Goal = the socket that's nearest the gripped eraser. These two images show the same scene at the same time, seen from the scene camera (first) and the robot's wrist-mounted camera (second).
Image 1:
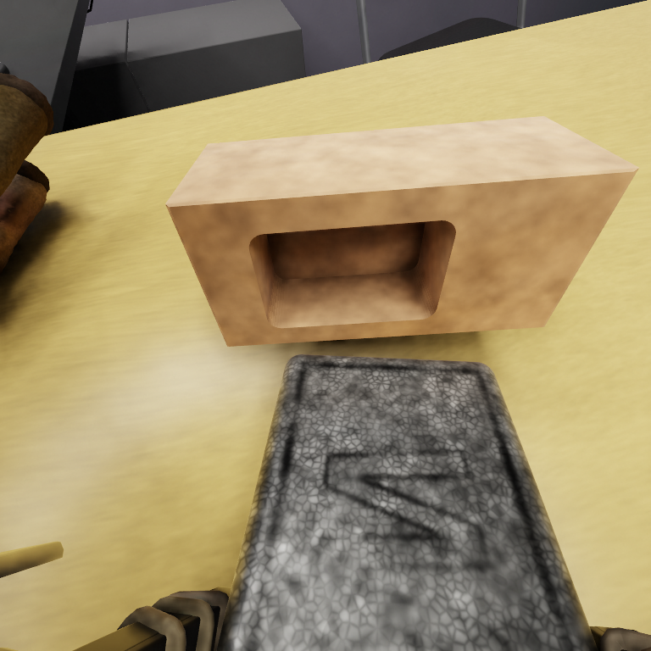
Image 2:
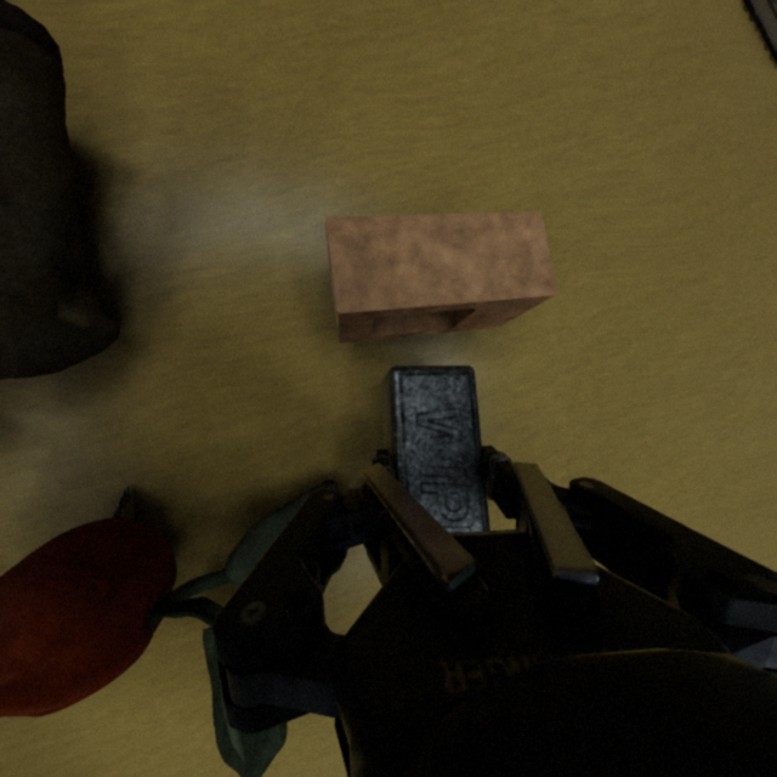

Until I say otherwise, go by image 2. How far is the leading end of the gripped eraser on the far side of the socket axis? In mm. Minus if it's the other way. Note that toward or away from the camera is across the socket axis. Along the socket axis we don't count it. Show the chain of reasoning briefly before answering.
Image 2: leading end at (425, 370), socket at (418, 323)
Image 1: leading end at (381, 389), socket at (351, 281)
Let g be the gap along the axis, d the offset away from image 2's camera, and s the offset to the right in image 2
s ≈ -0.3 mm
In image 2 it looks 27.8 mm out along the axis: 0.96 g + 0.27 d = 27.8
In image 1 it looks 30.4 mm out along the axis: 0.62 g + 0.76 d - 0.17 s = 30.4
Solving: g = 23.0 mm, d = 21.2 mm
Answer: 21.2
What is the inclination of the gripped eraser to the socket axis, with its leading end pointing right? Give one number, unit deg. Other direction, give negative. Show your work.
Leading end at (425, 370)
50 mm back along its center line: (431, 454)
If it were straight, that would be at (438, 453)
The difference has a component of 6.8 px left
At about 1.72 px/mm, that's 6.8 / 1.72 = 4.0 mm
Its back end leans asin(4.0 / 50) = 5° that way, so its leading end points right
Answer: 5
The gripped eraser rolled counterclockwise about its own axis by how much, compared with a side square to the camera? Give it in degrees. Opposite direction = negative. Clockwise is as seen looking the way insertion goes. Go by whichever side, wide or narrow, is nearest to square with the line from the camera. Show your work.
Across its leading end, its midline runs from (386, 370) to (462, 369)
Square to the camera, that would run from (386, 373) to (465, 367)
So it's rolled about 19° clockwise
Answer: -19
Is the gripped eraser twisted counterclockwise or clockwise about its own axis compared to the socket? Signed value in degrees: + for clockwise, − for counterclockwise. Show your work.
Across its leading end, its midline runs from (386, 370) to (462, 369)
Matched to the socket, that would run from (386, 371) to (462, 369)
So it's rolled about 2° clockwise
Answer: 2
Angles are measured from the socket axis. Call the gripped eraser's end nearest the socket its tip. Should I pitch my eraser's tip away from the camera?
No.
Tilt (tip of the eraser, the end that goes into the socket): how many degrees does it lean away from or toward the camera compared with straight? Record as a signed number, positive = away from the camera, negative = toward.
5°
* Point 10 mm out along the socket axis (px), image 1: (354, 305)
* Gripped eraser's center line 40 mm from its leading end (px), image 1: (389, 566)
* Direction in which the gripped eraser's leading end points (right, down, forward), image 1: [0.09, -0.67, 0.74]
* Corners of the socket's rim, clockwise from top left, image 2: (373, 317), (478, 308), (452, 328), (367, 337)
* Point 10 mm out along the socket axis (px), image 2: (421, 341)
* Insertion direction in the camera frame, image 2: [-0.14, -0.99, 0.07]
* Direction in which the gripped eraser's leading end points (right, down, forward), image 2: [-0.05, -0.99, 0.15]
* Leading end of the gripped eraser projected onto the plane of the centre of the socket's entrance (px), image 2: (419, 333)
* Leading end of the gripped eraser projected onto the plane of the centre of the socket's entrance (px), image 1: (371, 329)
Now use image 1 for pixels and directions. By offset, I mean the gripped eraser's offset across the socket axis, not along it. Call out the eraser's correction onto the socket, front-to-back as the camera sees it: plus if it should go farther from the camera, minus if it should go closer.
-20.7 mm
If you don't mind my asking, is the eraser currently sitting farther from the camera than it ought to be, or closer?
farther
